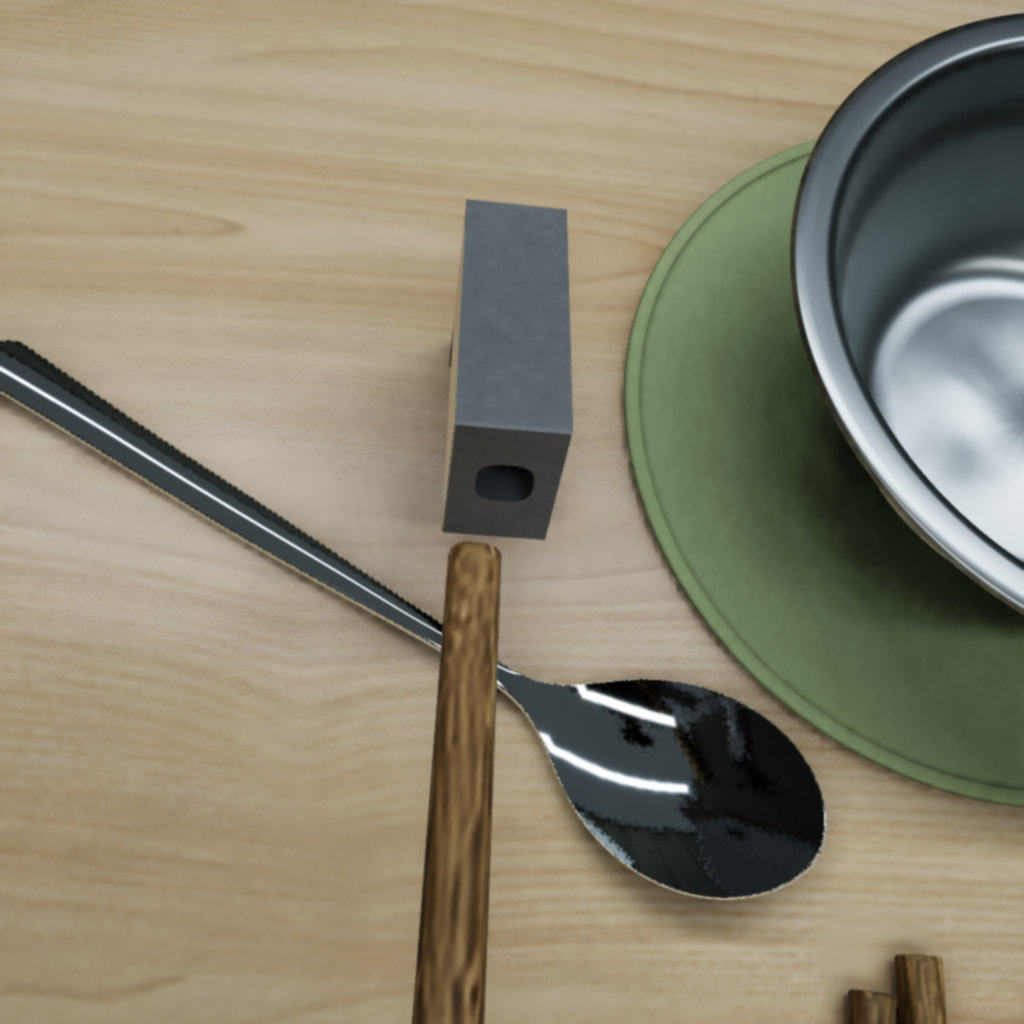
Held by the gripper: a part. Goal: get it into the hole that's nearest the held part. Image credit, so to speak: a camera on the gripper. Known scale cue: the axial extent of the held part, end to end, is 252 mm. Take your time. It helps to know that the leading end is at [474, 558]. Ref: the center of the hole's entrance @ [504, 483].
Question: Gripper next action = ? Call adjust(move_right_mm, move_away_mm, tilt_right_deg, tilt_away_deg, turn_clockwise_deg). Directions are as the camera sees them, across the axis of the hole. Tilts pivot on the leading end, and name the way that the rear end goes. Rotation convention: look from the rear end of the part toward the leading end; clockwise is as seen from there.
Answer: adjust(4.2, 14.6, 1, 14, 0)

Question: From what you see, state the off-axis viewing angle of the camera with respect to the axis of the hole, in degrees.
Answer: 53 degrees

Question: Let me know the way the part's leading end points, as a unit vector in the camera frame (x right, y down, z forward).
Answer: [0.01, -0.65, 0.76]

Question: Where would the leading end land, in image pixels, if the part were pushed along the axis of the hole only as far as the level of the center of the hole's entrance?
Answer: [479, 424]
